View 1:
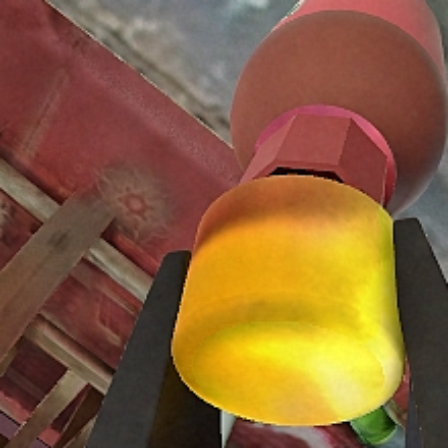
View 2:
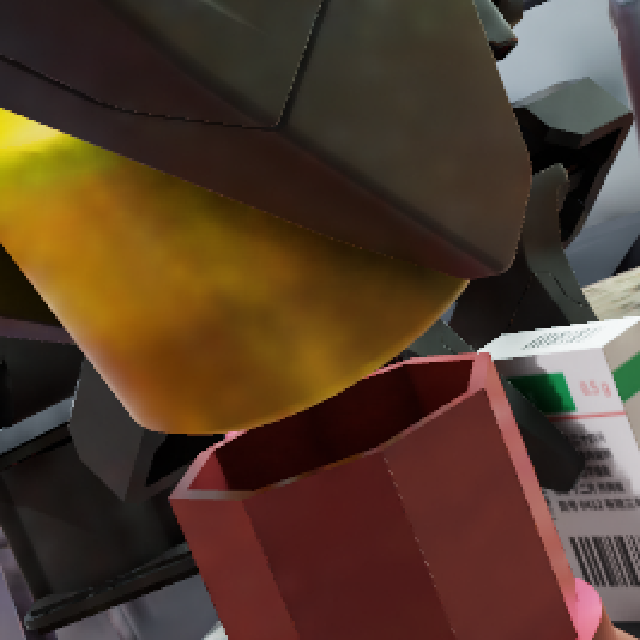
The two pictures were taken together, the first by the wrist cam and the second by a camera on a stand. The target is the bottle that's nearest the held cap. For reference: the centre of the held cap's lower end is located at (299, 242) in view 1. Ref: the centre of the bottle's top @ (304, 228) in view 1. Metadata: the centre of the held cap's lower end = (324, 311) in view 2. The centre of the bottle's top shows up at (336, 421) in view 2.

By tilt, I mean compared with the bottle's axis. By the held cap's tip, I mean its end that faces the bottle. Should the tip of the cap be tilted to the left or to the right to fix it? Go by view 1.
The tip should be tilted to the right.
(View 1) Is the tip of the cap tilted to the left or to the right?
The tip is tilted to the left.
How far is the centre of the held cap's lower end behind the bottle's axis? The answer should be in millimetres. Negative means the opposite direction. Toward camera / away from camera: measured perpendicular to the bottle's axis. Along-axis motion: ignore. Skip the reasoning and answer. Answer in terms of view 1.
-3
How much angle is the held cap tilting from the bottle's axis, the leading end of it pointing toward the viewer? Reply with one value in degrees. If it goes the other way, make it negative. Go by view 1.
14
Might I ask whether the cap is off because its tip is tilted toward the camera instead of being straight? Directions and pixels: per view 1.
Yes
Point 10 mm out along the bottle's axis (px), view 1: (295, 258)
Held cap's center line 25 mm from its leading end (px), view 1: (287, 369)
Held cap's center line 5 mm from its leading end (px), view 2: (294, 264)
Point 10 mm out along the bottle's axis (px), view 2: (293, 313)
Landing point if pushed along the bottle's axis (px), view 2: (363, 408)
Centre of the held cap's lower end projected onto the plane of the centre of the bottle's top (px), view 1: (308, 217)
